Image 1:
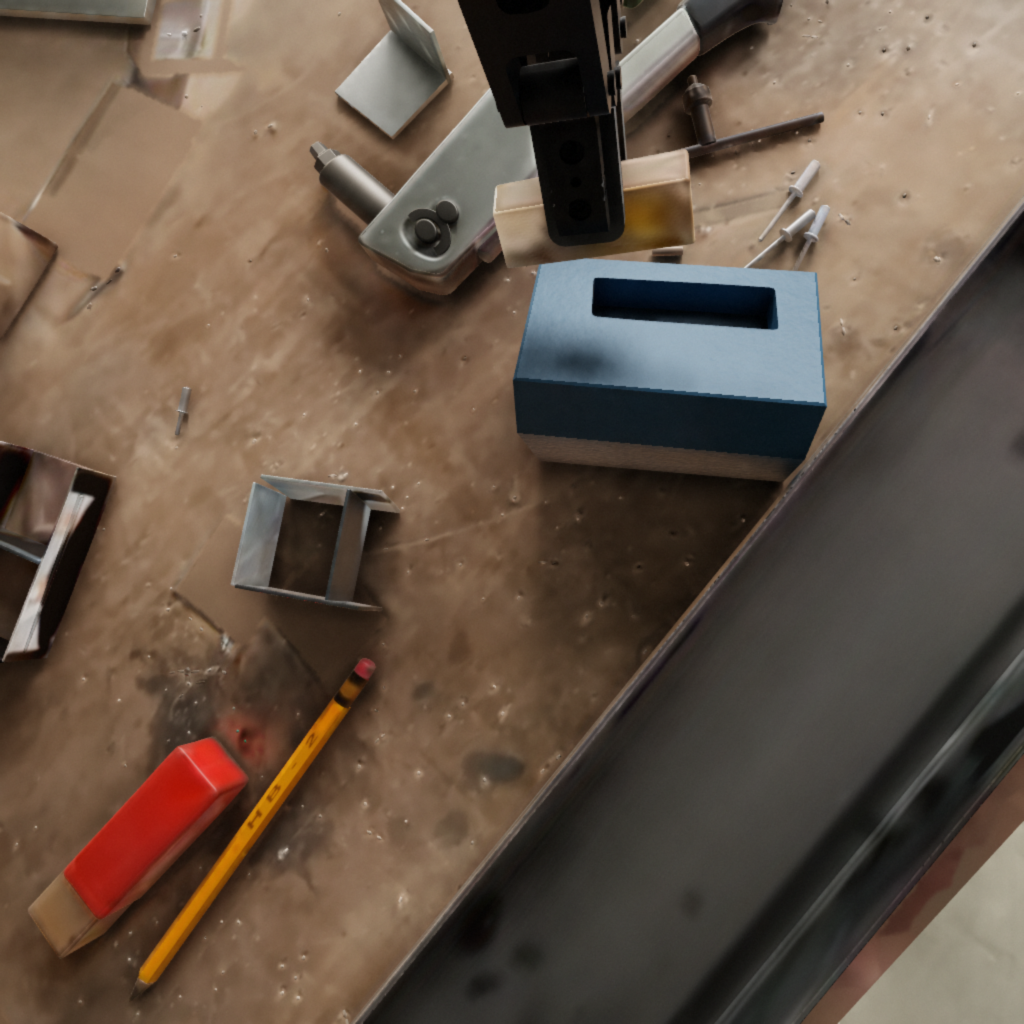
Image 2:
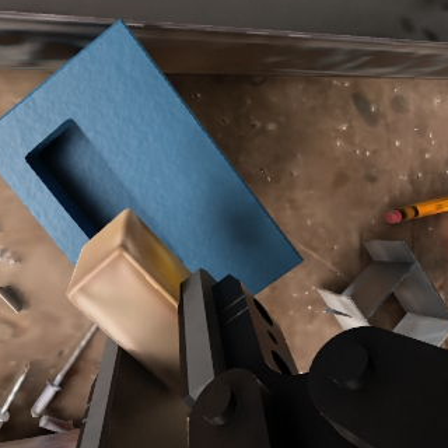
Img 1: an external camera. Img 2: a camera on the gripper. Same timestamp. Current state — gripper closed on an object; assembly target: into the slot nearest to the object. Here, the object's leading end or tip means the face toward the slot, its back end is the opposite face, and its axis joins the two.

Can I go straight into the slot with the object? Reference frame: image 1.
No. Swing the object's back end 11.3 degrees right and 5.1 degrees towards the camera, pivoting on its leading end. Twist it 2.5 degrees clockwise, as seen from its back end. Move the object 29.2 mm right and 7.8 mm away from the camera. Then guide it straight in.
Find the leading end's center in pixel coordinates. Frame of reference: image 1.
(597, 243)
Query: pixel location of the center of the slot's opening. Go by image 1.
(682, 302)
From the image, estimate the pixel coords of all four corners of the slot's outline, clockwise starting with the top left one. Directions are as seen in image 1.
(594, 276), (776, 287), (778, 330), (588, 316)
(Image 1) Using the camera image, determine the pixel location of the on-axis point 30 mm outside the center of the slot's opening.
(695, 226)
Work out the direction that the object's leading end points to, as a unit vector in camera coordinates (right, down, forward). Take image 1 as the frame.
[0.24, 0.64, 0.73]
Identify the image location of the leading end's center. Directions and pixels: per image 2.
(179, 301)
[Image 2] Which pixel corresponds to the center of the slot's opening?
(106, 212)
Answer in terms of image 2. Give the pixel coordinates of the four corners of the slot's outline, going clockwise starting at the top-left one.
(21, 156), (71, 116), (189, 267), (140, 303)
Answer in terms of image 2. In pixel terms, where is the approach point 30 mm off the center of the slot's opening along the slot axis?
(86, 236)
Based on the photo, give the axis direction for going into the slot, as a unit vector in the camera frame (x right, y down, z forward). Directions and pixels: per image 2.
[0.04, -0.13, 0.99]
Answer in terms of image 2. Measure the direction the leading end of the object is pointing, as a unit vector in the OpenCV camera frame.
[-0.02, -0.34, 0.94]
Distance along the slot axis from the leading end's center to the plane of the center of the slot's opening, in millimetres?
27.8 mm
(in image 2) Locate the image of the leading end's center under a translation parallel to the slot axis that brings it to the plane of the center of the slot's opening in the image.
(180, 267)
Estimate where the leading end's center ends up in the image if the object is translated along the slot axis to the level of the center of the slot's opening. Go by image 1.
(594, 312)
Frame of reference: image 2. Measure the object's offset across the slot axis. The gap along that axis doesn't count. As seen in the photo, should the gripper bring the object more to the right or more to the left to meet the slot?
It should bring it more to the left.
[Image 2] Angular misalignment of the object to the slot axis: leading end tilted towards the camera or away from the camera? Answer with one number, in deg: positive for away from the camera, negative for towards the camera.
-10.5
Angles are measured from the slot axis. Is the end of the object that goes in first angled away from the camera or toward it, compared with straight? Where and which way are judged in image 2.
toward
